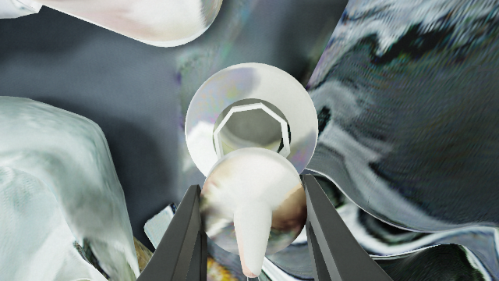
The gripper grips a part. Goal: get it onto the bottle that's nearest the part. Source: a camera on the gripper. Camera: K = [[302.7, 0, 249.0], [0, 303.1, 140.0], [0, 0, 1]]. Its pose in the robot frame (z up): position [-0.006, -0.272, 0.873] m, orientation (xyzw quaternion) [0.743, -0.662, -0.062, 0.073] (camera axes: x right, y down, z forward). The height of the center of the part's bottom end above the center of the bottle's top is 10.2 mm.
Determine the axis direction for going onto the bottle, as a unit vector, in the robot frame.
[0.00, 0.00, -1.00]
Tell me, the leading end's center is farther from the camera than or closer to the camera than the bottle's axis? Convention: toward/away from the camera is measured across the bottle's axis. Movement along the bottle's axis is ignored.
farther
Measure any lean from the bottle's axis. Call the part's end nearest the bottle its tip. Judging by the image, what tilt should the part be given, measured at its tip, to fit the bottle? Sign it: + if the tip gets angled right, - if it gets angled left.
-2°
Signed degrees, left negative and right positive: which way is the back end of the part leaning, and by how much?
-2°
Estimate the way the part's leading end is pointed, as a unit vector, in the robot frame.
[0.12, -0.01, -0.99]
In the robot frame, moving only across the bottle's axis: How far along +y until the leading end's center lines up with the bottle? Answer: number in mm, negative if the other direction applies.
2.2
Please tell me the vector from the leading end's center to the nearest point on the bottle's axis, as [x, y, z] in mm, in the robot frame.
[17.0, 2.2, 0.0]
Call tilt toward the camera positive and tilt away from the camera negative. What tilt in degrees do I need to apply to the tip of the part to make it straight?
-7°
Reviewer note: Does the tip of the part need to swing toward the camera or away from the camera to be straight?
The tip needs to swing 7° away from the camera.
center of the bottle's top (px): (252, 143)
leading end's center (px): (253, 193)
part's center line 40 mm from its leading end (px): (251, 267)
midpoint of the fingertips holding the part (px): (251, 188)
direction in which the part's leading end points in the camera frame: [0.02, -0.31, 0.95]
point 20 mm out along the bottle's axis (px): (252, 155)
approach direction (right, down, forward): [0.00, -0.19, 0.98]
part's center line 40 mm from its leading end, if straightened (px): (255, 251)
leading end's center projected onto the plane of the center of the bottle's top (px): (252, 184)
